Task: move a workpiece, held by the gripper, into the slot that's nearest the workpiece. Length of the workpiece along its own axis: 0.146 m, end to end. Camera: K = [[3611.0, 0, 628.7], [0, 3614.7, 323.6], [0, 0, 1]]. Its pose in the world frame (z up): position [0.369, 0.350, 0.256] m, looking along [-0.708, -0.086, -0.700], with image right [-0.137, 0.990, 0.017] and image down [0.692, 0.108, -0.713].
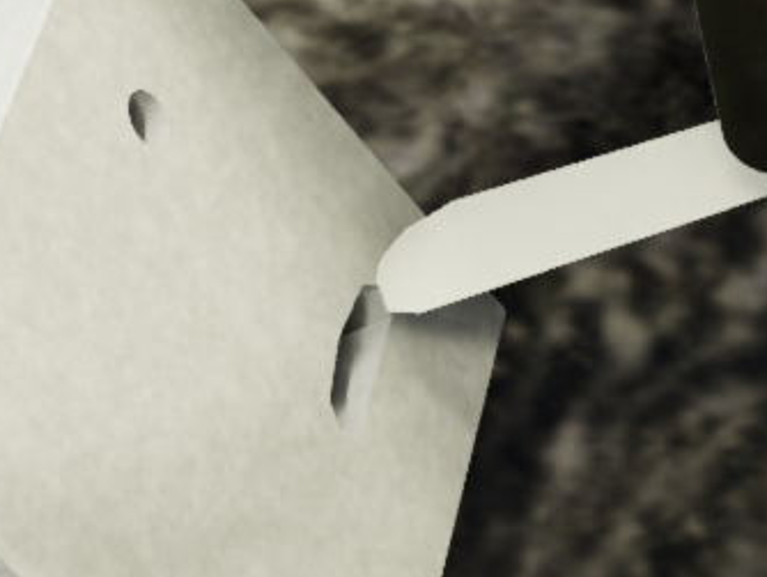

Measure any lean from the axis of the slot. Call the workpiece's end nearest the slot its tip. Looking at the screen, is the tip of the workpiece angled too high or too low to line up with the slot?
Too high
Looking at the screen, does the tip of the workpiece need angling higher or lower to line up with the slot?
Lower
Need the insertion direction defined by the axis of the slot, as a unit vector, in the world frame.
[0.00, -0.82, -0.57]
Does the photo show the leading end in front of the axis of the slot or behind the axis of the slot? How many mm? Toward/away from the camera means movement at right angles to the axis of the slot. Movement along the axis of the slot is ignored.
7.1 mm behind
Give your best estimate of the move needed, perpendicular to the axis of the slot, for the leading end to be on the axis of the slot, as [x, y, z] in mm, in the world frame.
[8.8, 0.1, -0.1]
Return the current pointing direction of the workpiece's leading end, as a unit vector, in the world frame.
[0.00, -0.86, -0.51]
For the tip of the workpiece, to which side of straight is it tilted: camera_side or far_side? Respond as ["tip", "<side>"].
["tip", "camera_side"]
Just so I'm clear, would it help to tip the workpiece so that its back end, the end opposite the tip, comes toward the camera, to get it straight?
Yes
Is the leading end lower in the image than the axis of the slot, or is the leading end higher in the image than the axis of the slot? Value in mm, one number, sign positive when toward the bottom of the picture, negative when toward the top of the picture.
-5.2
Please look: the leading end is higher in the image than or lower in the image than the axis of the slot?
Higher
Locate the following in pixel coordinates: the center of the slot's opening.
(358, 353)
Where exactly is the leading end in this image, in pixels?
(382, 273)
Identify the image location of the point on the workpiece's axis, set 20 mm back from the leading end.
(597, 200)
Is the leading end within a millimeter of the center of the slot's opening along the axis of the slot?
Yes
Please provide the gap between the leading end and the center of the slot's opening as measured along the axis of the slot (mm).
0.4
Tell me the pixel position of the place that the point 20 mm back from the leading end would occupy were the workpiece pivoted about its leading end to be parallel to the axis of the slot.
(588, 190)
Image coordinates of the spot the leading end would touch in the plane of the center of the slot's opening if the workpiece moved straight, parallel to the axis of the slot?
(378, 275)
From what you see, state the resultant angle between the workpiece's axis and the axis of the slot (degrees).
4
